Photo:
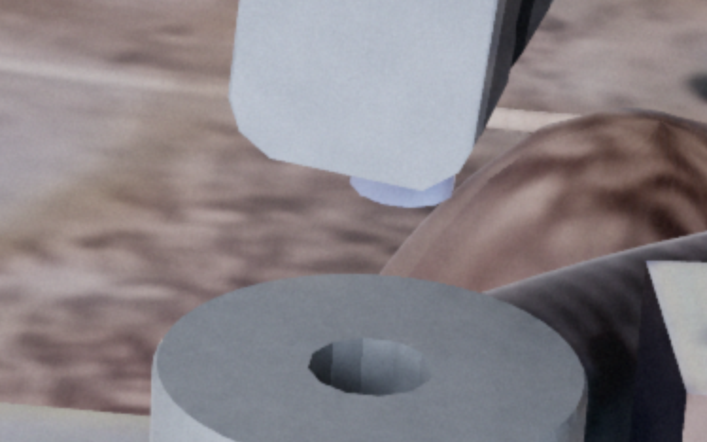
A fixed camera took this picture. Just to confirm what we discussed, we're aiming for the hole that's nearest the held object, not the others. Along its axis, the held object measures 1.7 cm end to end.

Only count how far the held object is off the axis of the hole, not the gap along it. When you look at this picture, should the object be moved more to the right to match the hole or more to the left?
left
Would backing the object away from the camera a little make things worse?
Yes
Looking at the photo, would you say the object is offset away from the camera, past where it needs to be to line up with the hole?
Yes
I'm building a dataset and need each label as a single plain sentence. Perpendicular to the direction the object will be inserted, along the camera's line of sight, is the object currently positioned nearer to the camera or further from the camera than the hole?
It is positioned further from the camera.
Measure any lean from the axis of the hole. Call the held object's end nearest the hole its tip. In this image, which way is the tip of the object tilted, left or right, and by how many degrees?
Left, 2 degrees
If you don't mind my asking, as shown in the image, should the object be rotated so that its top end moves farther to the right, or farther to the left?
Its top end should move 2° farther to the left.
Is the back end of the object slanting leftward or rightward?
It slants rightward.
